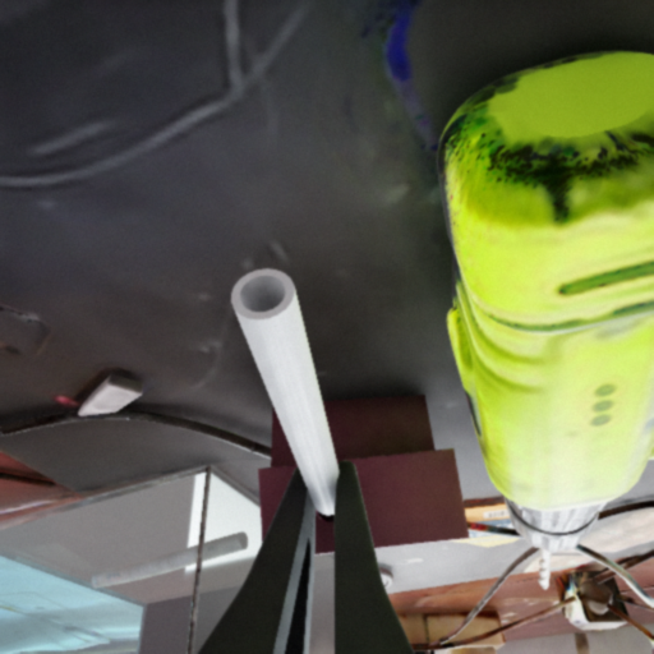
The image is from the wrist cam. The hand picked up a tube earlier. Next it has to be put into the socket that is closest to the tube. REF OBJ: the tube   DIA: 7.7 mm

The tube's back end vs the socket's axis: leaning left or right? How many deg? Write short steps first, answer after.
Leading end at (329, 498)
50 mm back along its center line: (298, 403)
If it were straight, that would be at (322, 482)
The difference has a component of 25.6 px left
At about 6.34 px/mm, that's 25.6 / 6.34 = 4.0 mm
Its back end leans asin(4.0 / 50) = 5° that way, so its leading end points right
Final answer: left, 5 degrees

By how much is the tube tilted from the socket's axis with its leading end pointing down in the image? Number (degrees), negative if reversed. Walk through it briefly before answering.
Leading end at (329, 498)
50 mm back along its center line: (298, 403)
If it were straight, that would be at (322, 482)
The difference has a component of 80.6 px up in the image
At about 6.41 px/mm, that's 80.6 / 6.41 = 12.6 mm
Its back end leans asin(12.6 / 50) = 15° that way, so its leading end points down in the image
Final answer: 15
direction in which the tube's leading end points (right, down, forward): [0.10, 0.57, 0.82]

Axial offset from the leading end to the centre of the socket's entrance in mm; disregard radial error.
Can't tell exactly when looking along the axis: probably 16 to 33 mm. A side view would help.
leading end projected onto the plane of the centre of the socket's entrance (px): (330, 503)
